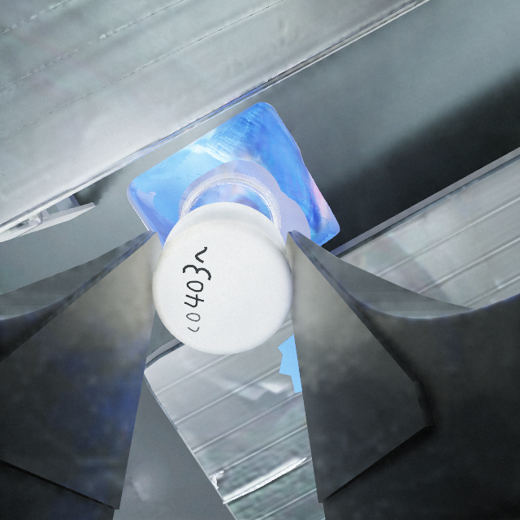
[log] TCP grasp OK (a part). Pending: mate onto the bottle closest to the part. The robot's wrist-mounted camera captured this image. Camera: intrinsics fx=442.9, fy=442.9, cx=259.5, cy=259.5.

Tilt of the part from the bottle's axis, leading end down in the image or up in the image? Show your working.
Leading end at (225, 263)
20 mm back along its center line: (223, 285)
If it were straight, that would be at (224, 278)
The difference has a component of 7.2 px down in the image
At about 3.44 px/mm, that's 7.2 / 3.44 = 2.1 mm
Its back end leans asin(2.1 / 20) = 6° that way, so its leading end points up in the image
=> Up
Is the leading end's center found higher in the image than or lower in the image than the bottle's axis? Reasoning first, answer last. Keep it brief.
Leading end at (225, 263), bottle at (227, 230)
Gap along the axis ≈ 6.0 mm
Pushed straight on, it lands at (225, 259)
Its miss has a component of 29.0 px down in the image
Scale that way ≈ 2.94 px/mm
Offset = 29.0 / 2.94 = 9.9 mm
=> Lower
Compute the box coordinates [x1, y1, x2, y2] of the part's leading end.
[162, 201, 287, 320]
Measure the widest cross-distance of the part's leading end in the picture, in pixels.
125
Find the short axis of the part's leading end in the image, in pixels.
118
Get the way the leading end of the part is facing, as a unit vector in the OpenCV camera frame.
[-0.05, -0.30, 0.95]
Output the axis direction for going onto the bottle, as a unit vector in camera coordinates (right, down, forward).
[-0.06, -0.20, 0.98]
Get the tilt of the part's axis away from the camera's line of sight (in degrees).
18
